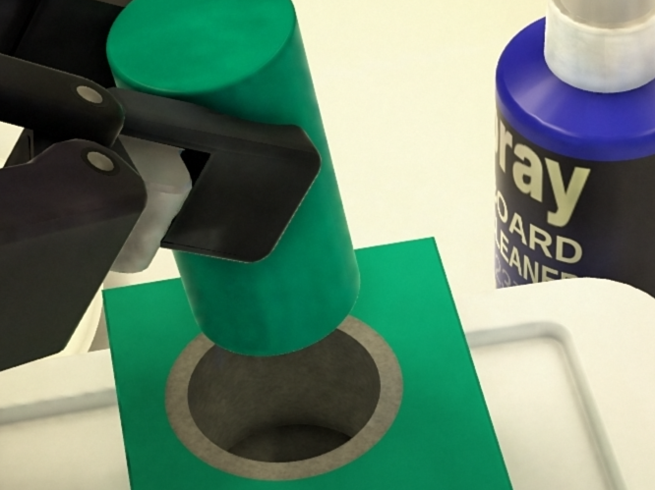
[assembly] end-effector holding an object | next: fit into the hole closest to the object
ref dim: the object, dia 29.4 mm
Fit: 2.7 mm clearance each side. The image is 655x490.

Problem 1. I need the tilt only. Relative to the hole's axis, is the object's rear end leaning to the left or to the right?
left
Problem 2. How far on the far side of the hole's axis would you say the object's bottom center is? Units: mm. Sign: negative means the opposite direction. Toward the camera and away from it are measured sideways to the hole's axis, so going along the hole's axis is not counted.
0.5
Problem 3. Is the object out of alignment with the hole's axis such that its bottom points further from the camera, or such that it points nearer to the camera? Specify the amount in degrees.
1° further
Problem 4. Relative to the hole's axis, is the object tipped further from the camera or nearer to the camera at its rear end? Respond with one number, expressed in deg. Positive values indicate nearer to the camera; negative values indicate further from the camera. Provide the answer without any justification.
1
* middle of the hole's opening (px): (284, 388)
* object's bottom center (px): (276, 293)
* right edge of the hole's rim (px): (380, 378)
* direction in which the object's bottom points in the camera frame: [0.14, 0.67, 0.72]
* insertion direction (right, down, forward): [0.02, 0.70, 0.71]
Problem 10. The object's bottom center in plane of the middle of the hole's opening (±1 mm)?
no
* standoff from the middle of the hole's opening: 23.8 mm
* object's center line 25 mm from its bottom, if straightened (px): (266, 186)
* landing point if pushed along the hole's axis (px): (285, 386)
